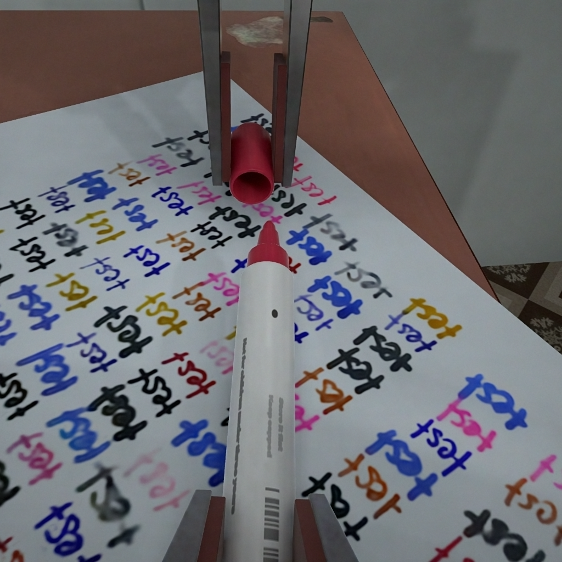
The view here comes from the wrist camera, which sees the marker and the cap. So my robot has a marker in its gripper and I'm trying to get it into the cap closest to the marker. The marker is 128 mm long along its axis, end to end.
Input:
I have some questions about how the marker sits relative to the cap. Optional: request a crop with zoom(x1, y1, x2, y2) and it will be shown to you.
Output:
zoom(200, 120, 350, 270)
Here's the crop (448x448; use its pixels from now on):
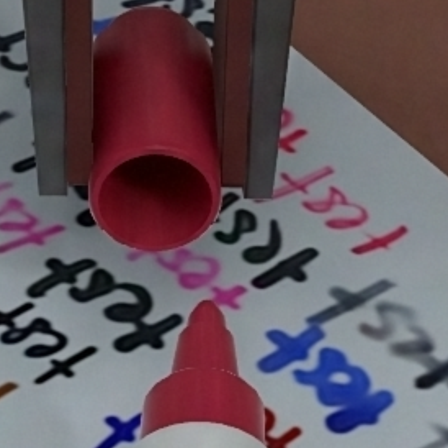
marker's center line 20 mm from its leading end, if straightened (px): [215, 427]
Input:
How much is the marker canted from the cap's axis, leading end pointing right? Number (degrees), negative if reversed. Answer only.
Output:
+4
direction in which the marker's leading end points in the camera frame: [0.01, -0.74, 0.67]
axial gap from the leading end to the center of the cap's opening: 19.2 mm
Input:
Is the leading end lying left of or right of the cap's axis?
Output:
right
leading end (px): [207, 302]
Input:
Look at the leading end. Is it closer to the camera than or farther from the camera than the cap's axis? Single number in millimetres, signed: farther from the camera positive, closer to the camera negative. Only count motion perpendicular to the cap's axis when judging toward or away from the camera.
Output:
-0.2
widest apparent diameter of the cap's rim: 114 px
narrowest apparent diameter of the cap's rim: 91 px
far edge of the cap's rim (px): [158, 246]
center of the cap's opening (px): [155, 201]
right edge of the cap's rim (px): [212, 199]
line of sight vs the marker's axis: 41°
